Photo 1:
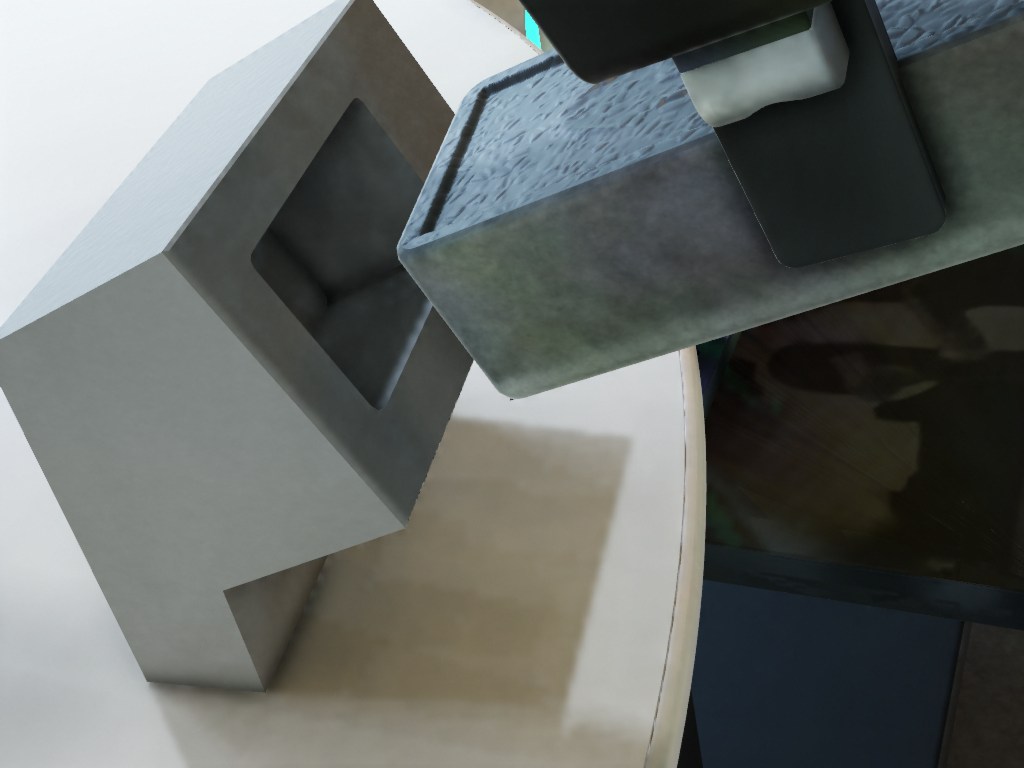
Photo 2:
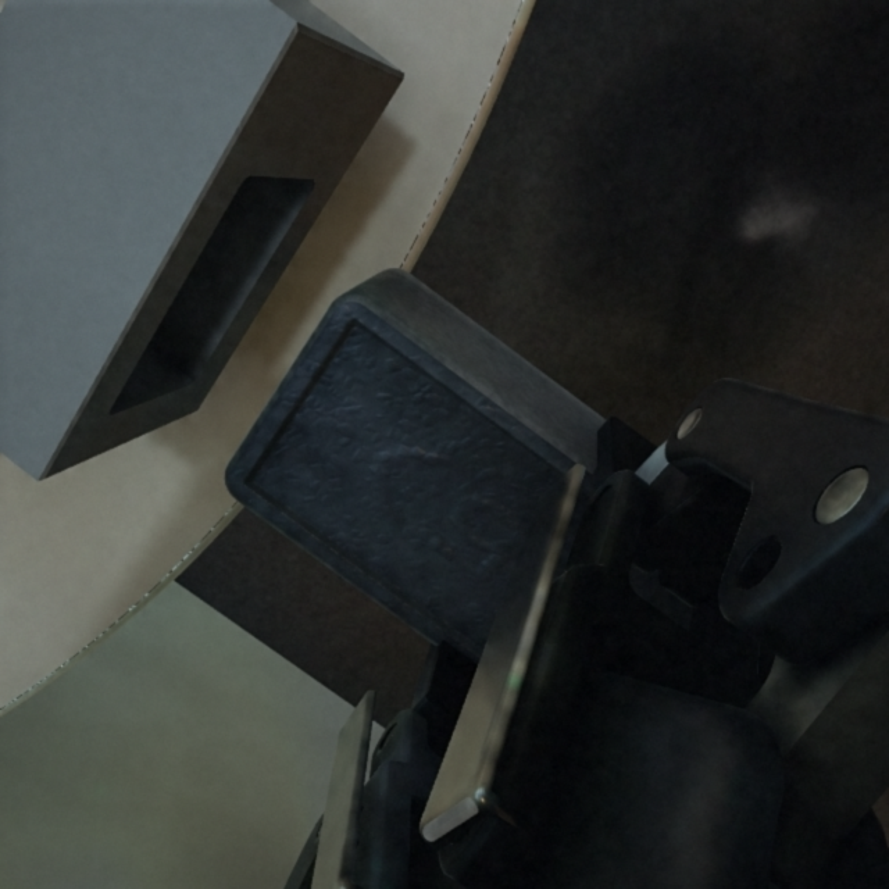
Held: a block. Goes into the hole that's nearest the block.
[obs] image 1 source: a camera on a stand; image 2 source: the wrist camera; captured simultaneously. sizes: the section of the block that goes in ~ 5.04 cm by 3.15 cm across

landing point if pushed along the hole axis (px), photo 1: (382, 285)
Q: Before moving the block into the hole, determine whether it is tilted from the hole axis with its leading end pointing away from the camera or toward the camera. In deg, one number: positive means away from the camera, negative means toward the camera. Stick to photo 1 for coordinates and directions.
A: -1
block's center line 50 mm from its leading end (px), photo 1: (760, 132)
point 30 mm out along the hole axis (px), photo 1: (508, 178)
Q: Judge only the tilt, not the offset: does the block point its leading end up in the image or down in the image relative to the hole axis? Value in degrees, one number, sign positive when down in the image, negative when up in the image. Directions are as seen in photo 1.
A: -4
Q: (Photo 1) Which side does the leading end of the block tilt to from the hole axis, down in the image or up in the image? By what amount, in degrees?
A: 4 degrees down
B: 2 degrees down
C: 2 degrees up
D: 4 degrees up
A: D
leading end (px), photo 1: (478, 240)
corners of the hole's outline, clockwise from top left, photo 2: (245, 175), (318, 179), (194, 383), (105, 417)
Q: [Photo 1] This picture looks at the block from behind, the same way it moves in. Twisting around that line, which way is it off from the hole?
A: Counterclockwise.
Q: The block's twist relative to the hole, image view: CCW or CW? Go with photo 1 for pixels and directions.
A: CCW
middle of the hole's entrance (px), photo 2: (216, 293)
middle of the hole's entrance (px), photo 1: (368, 247)
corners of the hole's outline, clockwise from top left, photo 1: (356, 93), (464, 237), (380, 417), (246, 259)
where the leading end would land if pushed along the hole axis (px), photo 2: (221, 305)
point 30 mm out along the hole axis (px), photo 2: (338, 387)
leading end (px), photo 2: (303, 367)
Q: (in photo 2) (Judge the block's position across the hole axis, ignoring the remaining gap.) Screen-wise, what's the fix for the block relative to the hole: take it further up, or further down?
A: Take it further up on the screen.
